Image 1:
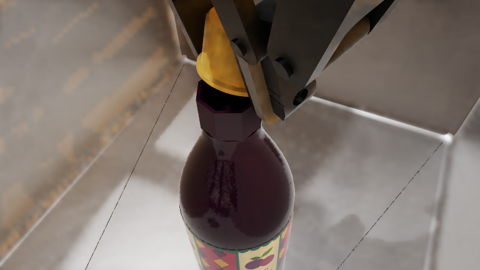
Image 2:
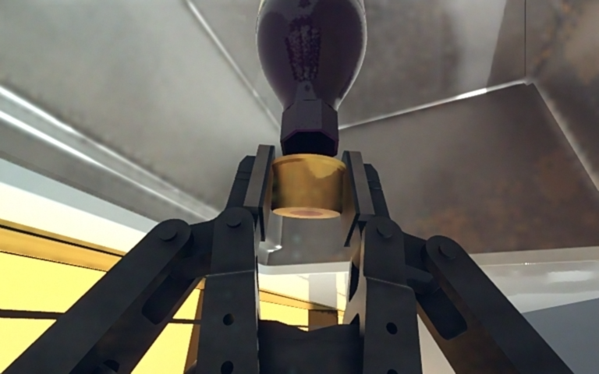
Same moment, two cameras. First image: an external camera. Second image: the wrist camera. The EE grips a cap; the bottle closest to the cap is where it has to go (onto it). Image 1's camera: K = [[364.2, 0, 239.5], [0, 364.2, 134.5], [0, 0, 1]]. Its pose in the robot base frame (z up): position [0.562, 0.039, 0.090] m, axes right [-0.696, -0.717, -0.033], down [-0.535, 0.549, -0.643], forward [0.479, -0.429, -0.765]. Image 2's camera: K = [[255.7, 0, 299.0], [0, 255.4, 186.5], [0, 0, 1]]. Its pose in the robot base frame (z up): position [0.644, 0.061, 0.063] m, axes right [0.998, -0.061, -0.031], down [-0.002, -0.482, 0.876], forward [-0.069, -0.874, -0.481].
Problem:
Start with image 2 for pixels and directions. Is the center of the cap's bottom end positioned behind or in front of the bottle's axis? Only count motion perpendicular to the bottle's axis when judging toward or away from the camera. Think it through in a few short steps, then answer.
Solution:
Image 2: leading end at [308, 168], bottle at [309, 148]
Image 1: leading end at [240, 70], bottle at [228, 90]
Let g be the gap along the axis, d the offset away from image 2's camera, and s the offset to the right in image 2
s ≈ -0.4 mm
In image 2 it looks 8.7 mm out along the axis: 0.79 g + 0.61 d = 8.7
In image 1 it looks 5.0 mm across the axis (right is positive): 0.79 d - 0.61 s = 5.0
Solving: g = 6.4 mm, d = 6.0 mm
Answer: Behind
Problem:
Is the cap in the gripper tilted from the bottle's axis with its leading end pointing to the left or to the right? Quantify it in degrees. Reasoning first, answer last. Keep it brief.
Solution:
Leading end at [308, 168]
10 mm back along its center line: [307, 190]
If it were straight, that would be at [307, 188]
The difference has a component of 0.6 px to the left
At about 2.36 px/mm, that's 0.6 / 2.36 = 0.3 mm
Its tail end leans asin(0.3 / 10) = 2° that way, so its leading end points to the right
Answer: Right, 2°
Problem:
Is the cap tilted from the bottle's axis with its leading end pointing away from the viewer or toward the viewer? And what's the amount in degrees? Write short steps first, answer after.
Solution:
Leading end at [308, 168]
10 mm back along its center line: [307, 190]
If it were straight, that would be at [307, 188]
The difference has a component of 2.7 px away from the viewer
At about 1.12 px/mm, that's 2.7 / 1.12 = 2.4 mm
Its tail end leans asin(2.4 / 10) = 14° that way, so its leading end points toward the viewer
Answer: Toward, 14°
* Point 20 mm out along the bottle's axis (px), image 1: [225, 46]
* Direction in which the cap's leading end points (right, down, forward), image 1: [-0.16, 0.74, 0.66]
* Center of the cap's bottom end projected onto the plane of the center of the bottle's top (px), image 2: [308, 156]
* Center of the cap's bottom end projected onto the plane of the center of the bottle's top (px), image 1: [241, 83]
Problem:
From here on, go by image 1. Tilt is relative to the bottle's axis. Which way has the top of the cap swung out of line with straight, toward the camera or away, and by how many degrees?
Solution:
Away from the camera, 8°
